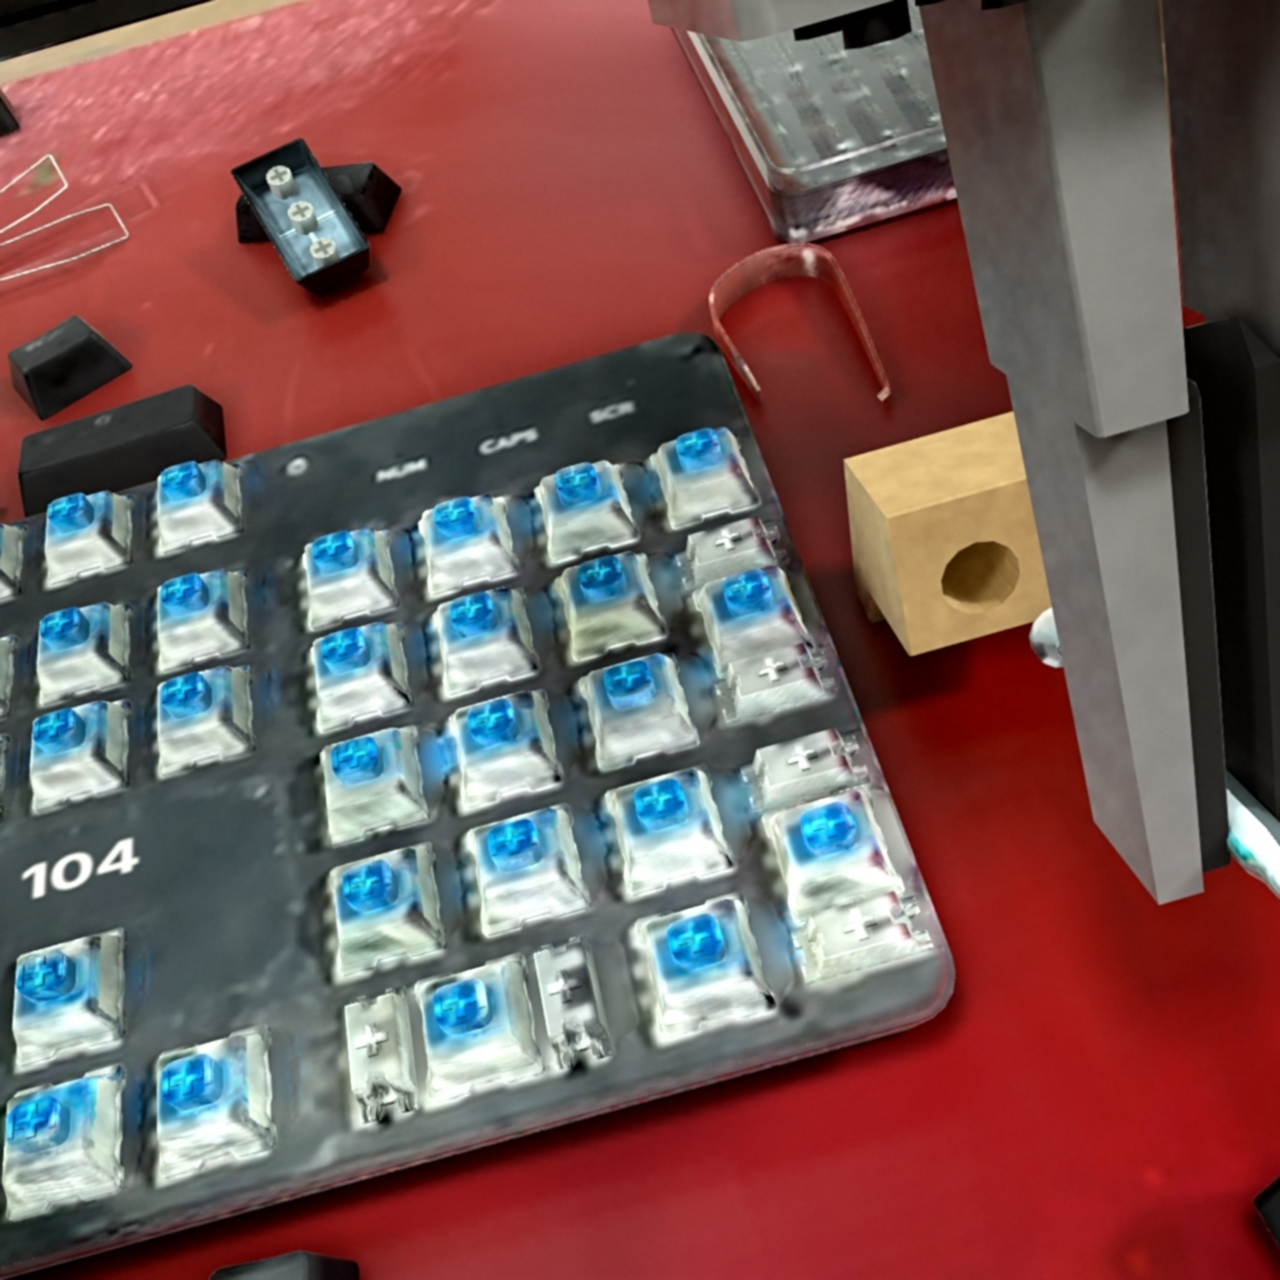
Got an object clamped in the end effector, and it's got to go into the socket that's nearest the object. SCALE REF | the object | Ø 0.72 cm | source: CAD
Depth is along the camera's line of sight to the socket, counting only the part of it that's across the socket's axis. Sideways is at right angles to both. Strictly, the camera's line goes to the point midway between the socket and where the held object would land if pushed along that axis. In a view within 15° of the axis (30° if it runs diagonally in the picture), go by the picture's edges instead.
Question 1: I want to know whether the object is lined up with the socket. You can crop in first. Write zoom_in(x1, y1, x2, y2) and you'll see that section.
zoom_in(800, 330, 1170, 700)
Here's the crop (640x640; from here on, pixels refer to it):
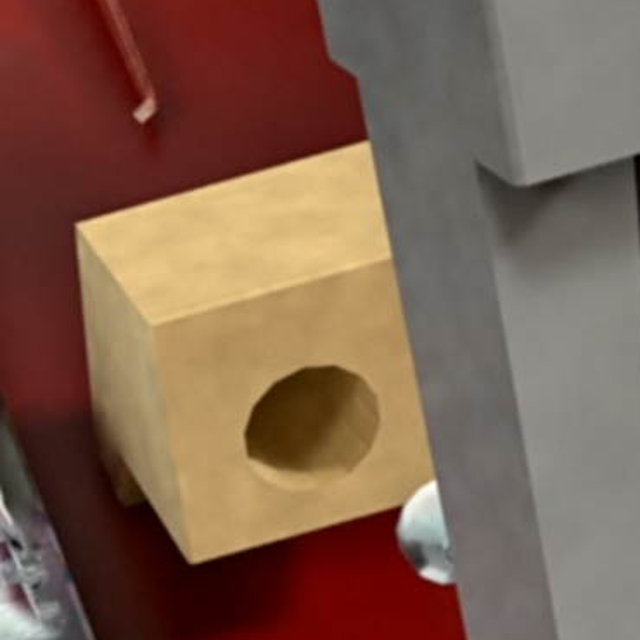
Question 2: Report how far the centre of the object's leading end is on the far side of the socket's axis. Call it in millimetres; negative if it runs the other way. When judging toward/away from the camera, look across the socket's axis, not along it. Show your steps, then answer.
Leading end at (446, 521), socket at (312, 428)
Gap along the axis ≈ 31.7 mm
Pushed straight in, it lands at (285, 333)
Its miss has a component of 90.9 px nearer to the camera
Scale that way ≈ 10.88 px/mm
Offset = 90.9 / 10.88 = 8.4 mm
Answer: -8.4
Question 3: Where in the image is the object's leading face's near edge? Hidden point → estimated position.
(417, 485)
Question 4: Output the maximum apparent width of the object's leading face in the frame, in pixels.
112 px
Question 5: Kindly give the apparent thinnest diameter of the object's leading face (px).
90 px
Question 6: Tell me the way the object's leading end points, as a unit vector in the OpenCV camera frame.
[-0.11, -0.43, 0.90]
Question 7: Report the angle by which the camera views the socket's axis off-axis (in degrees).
33°
